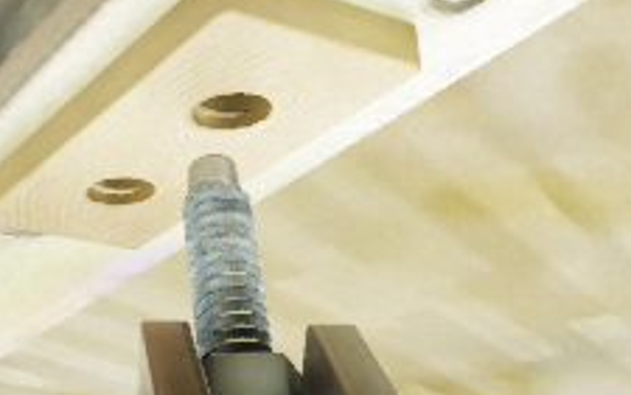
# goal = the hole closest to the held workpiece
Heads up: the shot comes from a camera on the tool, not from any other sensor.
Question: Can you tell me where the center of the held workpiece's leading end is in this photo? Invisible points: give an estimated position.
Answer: (211, 168)

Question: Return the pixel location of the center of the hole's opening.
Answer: (232, 112)

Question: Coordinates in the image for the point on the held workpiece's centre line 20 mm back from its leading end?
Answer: (223, 264)

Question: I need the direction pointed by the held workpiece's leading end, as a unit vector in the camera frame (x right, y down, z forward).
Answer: [-0.02, -0.83, 0.56]

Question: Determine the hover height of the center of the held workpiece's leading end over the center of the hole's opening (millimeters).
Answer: 10.2 mm

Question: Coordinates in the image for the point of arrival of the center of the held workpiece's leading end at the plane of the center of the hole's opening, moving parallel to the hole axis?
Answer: (207, 114)

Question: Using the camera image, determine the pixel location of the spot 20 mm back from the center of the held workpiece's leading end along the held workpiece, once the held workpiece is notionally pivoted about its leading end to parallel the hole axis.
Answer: (219, 279)

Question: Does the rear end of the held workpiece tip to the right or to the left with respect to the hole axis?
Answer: Right

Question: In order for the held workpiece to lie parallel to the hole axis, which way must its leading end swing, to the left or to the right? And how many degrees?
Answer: Right, 3 degrees

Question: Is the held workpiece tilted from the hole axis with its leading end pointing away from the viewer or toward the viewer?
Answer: Away

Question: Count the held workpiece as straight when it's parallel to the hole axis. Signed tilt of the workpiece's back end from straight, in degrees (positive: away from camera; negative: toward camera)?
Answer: -15°

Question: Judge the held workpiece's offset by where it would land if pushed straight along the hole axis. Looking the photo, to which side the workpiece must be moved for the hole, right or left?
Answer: Right

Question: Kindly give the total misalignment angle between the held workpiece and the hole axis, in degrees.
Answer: 15 degrees
